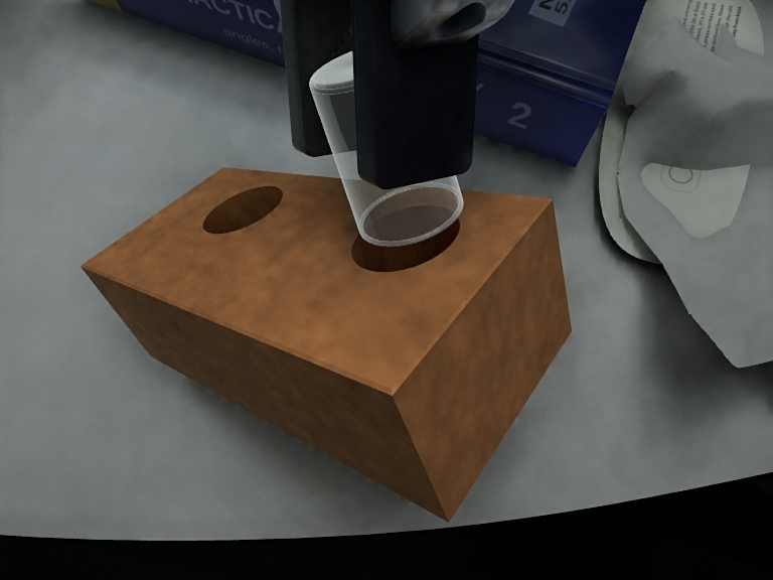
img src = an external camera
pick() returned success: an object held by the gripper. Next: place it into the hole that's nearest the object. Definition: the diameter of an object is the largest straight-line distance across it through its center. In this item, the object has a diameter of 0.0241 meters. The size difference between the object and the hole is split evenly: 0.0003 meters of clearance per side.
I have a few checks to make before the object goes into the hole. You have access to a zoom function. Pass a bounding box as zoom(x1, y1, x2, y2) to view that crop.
zoom(330, 140, 530, 340)
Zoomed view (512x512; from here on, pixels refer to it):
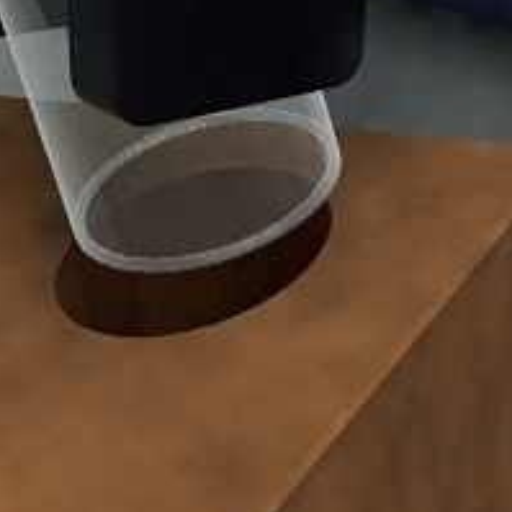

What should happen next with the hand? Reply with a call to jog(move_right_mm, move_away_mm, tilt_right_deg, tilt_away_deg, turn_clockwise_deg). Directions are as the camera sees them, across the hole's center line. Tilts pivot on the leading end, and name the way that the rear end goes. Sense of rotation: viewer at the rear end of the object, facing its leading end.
jog(-2.8, -4.6, 0, 0, 0)
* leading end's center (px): (205,190)
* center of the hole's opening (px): (190,246)
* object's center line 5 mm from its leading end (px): (189,141)
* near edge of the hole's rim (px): (214,324)
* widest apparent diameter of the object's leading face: 277 px
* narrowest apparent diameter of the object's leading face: 136 px
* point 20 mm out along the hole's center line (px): (118,37)
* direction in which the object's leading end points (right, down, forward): [0.29, 0.76, 0.59]
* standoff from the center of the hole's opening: 2.2 mm
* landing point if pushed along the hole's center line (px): (211,210)
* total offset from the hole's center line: 5.4 mm
